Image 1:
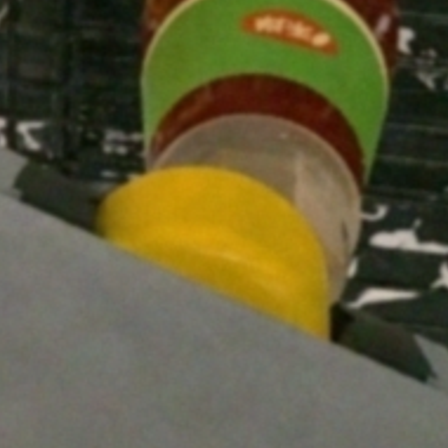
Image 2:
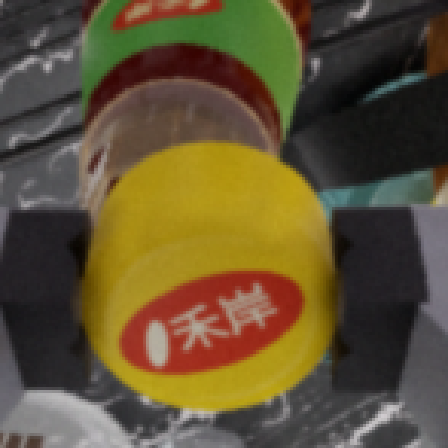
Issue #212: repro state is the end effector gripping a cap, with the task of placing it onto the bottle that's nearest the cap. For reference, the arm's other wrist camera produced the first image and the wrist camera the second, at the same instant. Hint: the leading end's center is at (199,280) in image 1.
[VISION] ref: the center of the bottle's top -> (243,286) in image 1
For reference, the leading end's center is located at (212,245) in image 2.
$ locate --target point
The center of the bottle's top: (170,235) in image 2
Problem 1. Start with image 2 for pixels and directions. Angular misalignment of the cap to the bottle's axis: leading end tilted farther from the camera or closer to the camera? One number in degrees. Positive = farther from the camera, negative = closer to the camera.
-1
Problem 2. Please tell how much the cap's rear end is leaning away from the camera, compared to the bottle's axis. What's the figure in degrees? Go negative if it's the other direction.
+1
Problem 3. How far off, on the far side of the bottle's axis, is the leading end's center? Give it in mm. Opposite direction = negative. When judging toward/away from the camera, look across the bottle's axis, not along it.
-0.6
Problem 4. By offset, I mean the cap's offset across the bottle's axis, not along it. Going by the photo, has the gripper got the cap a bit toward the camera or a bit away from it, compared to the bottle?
A bit toward the camera, 0.6 mm.
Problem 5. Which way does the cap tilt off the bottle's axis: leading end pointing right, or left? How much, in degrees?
Left, 1 degree
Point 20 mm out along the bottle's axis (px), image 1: (232,388)
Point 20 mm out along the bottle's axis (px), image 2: (159,324)
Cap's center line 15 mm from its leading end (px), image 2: (209,314)
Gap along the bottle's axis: 2.7 mm
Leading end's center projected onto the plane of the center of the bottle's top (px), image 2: (212,234)
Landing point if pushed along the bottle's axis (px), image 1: (201,268)
